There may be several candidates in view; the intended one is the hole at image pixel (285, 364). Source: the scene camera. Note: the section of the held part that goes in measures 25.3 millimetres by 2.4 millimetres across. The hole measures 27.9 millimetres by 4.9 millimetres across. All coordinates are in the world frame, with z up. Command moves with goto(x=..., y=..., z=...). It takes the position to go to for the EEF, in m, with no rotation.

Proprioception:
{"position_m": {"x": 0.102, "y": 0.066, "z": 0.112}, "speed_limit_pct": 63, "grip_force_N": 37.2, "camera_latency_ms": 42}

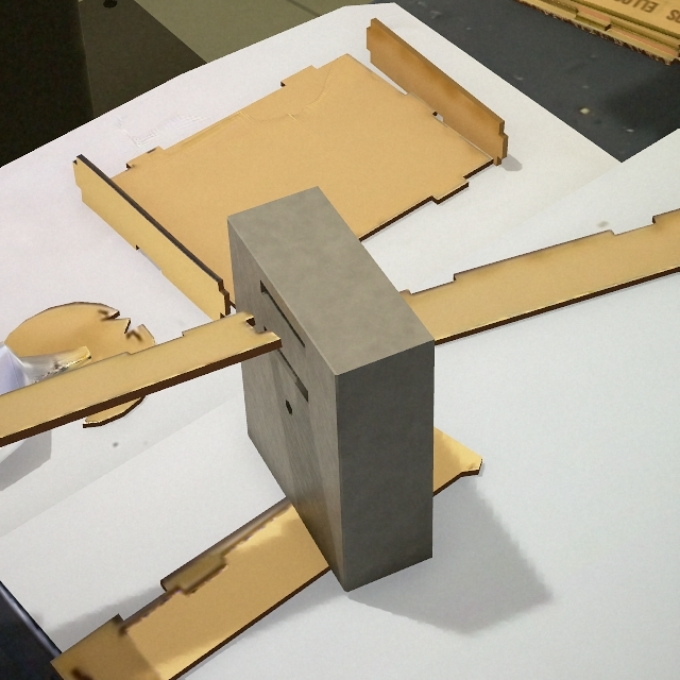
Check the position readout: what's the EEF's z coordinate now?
0.112
